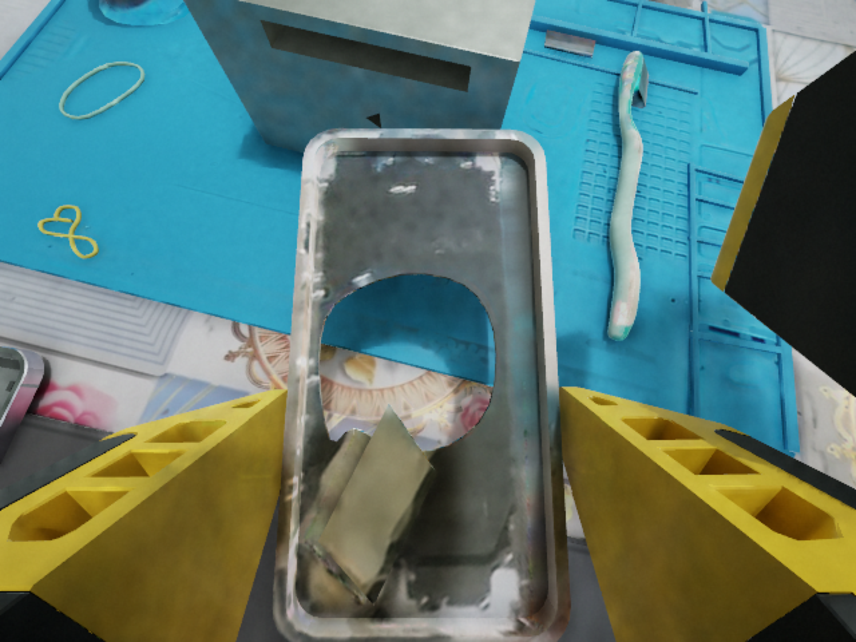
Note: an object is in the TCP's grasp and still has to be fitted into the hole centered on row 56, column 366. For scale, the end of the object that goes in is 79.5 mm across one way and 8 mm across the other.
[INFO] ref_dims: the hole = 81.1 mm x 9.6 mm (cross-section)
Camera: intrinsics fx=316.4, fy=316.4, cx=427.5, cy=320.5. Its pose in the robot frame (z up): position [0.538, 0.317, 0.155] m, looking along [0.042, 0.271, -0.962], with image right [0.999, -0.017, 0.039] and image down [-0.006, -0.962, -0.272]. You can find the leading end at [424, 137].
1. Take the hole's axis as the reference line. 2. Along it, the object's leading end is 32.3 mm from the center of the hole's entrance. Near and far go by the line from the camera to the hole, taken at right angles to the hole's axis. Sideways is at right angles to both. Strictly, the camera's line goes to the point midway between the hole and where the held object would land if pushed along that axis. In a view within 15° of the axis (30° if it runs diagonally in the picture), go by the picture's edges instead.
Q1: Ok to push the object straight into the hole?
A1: Not yet. Tilt the object's back end 16.4 deg to the left, pivoting on its leading end. Shift the object 28.6 mm to the left and 13.9 mm away from the viewer. Then guide it straight in.
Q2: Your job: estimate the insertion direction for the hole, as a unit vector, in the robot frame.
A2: [0.27, 0.96, 0.00]
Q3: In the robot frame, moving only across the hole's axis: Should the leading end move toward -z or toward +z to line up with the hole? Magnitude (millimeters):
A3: 1.9 mm -z
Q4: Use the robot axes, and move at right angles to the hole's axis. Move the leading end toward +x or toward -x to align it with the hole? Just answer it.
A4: -x
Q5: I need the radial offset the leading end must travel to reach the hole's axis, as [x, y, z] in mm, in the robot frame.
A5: [-30.6, 8.6, -1.9]
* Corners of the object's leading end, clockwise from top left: [322, 128], [526, 129], [519, 146], [329, 144]
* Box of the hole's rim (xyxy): [260, 19, 471, 92]
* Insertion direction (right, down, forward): [0.25, -0.93, 0.27]
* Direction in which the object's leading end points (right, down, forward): [0.00, -0.99, 0.15]
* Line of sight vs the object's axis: 51.3 deg
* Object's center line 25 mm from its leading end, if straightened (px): [404, 197]
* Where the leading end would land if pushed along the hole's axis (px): [447, 70]
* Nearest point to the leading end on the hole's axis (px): [338, 120]
